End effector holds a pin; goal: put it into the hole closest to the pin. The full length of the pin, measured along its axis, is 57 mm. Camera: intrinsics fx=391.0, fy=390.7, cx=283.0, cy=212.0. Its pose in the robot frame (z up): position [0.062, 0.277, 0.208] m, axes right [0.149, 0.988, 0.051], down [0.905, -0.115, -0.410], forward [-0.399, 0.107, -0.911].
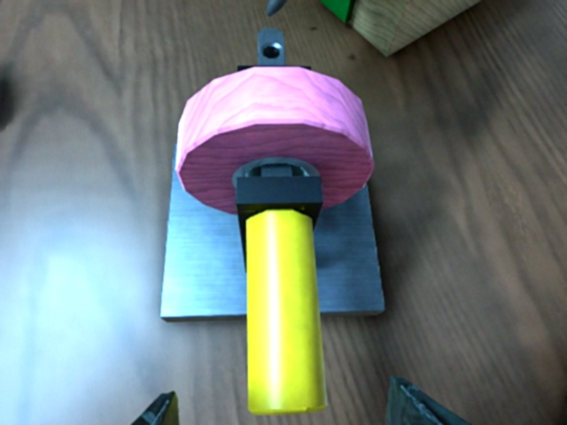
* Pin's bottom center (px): [268, 14]
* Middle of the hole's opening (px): [271, 50]
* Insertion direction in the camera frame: [-0.05, 0.41, 0.91]
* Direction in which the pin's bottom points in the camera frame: [-0.52, 0.33, 0.79]
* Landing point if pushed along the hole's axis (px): [268, 43]

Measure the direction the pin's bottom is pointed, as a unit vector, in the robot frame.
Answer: [-0.09, -0.47, -0.88]

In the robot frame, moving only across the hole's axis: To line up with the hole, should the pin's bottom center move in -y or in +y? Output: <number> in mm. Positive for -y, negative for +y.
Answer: -0.9

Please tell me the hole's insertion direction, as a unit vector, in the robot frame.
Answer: [0.00, 0.00, -1.00]

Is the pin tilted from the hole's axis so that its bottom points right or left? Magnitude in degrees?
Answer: 28° left

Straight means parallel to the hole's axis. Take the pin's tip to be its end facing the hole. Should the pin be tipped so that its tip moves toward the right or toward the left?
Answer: Its tip should move toward the right.

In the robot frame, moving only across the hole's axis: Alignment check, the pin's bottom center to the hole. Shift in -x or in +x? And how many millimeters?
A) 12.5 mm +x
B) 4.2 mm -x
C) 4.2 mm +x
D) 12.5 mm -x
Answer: C

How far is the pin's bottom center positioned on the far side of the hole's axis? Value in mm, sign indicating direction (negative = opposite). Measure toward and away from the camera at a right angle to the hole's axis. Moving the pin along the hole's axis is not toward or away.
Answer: 4.0

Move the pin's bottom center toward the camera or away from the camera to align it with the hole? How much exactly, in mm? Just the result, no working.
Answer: 4.0 mm toward

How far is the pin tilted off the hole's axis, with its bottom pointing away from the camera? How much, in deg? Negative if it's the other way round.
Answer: 1
